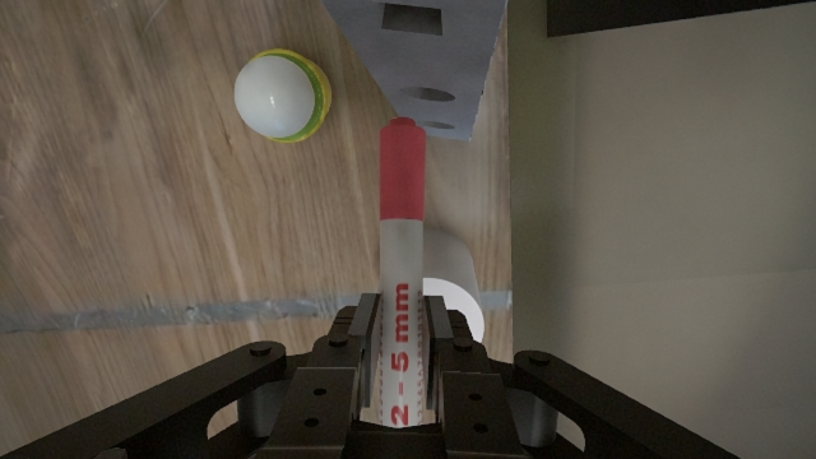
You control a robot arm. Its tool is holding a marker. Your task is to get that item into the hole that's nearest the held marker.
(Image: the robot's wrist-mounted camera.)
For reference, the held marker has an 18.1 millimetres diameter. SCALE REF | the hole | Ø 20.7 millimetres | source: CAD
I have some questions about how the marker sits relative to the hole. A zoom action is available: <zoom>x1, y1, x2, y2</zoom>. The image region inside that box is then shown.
<zoom>240, 30, 490, 280</zoom>
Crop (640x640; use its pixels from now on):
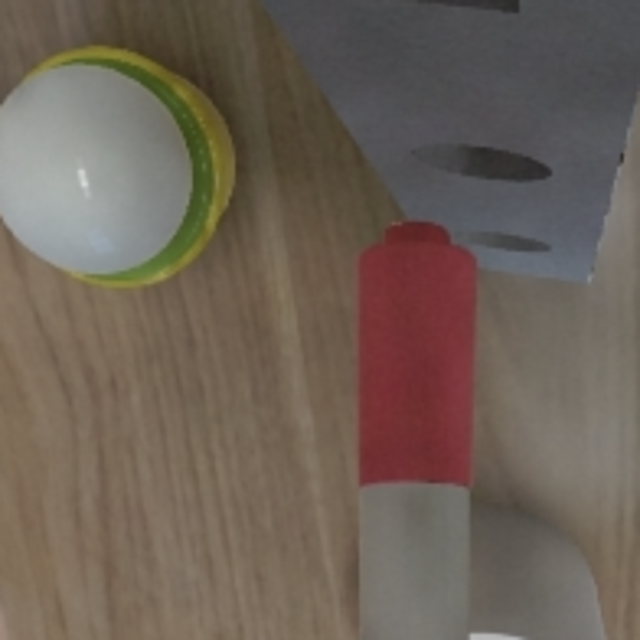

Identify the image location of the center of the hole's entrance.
x=482, y=163

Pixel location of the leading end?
x=416, y=231

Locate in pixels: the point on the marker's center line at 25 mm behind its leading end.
x=415, y=397

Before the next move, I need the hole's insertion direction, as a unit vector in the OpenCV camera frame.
[0.15, -0.98, -0.09]

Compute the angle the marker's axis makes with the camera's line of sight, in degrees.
70

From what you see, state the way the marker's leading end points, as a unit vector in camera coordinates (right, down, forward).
[0.00, -0.99, 0.11]

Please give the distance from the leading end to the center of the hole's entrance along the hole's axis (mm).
11.1

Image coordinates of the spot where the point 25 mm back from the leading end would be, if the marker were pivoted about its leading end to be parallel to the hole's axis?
x=391, y=399

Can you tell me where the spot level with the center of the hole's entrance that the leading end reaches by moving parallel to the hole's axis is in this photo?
x=427, y=155

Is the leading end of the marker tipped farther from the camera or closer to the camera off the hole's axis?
Farther

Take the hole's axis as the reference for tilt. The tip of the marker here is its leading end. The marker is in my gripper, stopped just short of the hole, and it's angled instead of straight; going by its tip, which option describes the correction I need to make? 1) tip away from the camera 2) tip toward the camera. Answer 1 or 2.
2

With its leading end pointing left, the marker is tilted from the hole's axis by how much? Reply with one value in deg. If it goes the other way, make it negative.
8

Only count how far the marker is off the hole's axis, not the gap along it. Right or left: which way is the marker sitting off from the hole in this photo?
left
